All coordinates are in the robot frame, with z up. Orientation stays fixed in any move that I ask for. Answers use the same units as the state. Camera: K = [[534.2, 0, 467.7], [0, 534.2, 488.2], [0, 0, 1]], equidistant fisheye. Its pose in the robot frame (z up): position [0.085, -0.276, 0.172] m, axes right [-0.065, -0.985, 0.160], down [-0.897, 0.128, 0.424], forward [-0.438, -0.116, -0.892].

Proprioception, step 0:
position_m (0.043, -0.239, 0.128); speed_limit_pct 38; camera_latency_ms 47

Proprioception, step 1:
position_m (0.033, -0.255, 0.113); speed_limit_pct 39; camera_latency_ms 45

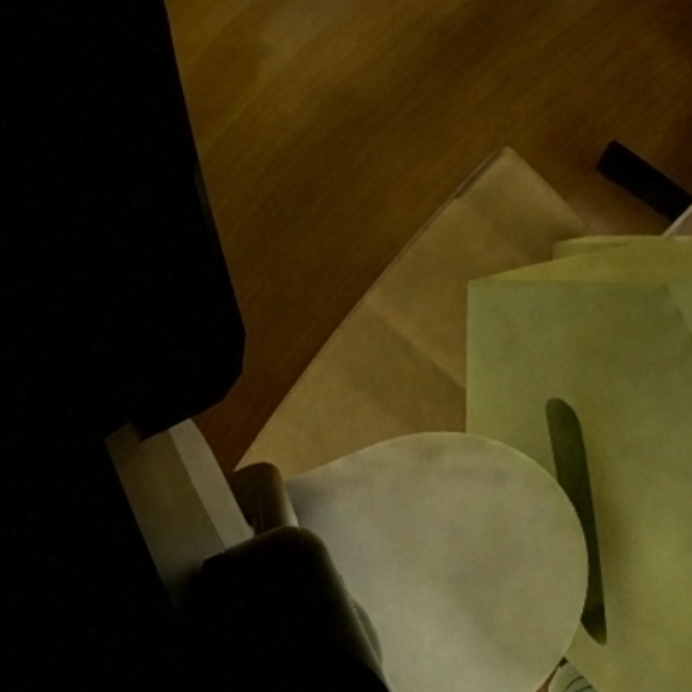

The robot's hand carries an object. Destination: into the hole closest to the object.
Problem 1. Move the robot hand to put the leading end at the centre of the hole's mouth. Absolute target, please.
(0.027, -0.259, 0.104)
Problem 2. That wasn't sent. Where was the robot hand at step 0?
(0.043, -0.239, 0.128)
